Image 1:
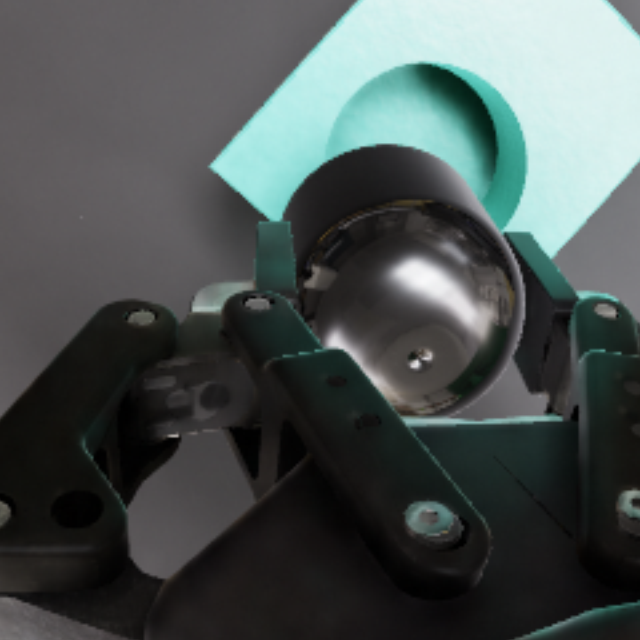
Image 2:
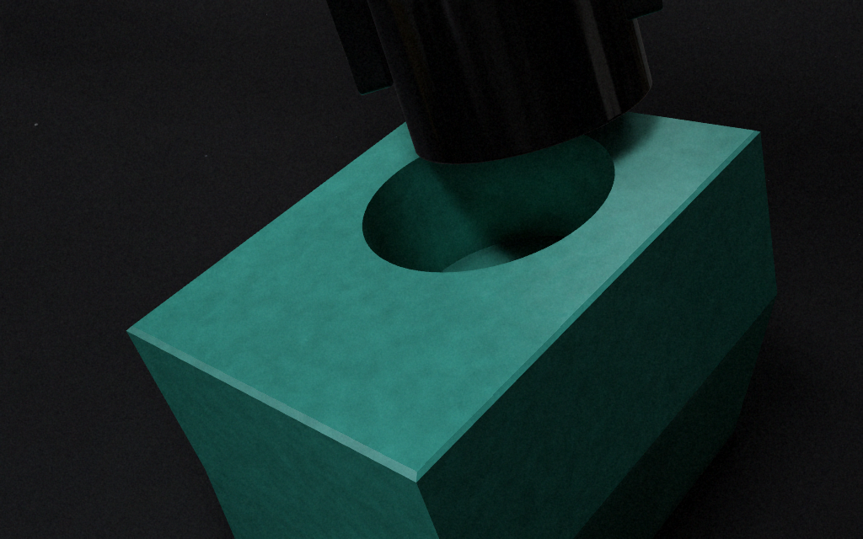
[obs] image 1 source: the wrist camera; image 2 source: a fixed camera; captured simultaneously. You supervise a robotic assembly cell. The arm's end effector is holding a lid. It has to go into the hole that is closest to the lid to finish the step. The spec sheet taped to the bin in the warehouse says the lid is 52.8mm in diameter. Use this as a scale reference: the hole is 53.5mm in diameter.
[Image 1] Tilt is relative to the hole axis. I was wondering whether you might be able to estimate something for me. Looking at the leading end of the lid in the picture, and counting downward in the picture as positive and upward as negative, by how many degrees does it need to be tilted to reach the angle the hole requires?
+10.3°
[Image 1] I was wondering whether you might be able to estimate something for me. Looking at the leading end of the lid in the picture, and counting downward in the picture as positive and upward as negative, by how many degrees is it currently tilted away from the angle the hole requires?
-10.3°
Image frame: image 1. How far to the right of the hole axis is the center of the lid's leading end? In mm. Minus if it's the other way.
-12.0
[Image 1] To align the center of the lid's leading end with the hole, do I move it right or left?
right
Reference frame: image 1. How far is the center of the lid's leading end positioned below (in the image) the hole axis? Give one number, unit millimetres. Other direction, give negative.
19.0
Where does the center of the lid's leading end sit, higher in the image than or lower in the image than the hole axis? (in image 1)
lower
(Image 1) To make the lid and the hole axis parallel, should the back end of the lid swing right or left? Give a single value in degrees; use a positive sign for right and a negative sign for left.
-2.6
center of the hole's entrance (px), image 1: [428, 166]
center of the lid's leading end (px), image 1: [381, 244]
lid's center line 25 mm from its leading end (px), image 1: [397, 291]
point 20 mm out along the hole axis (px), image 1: [442, 179]
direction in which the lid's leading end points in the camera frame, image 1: [0.03, -0.38, 0.93]
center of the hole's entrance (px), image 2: [485, 193]
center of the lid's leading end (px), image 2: [530, 113]
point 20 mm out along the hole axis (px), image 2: [461, 108]
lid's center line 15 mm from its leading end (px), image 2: [512, 47]
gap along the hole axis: 5.9 mm
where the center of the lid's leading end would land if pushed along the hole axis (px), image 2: [536, 136]
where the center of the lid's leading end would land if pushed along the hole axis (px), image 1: [379, 238]
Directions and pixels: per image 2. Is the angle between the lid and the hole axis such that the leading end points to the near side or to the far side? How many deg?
10.5° to the near side
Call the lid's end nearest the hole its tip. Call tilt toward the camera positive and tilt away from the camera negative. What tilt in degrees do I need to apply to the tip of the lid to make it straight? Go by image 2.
-10.5°
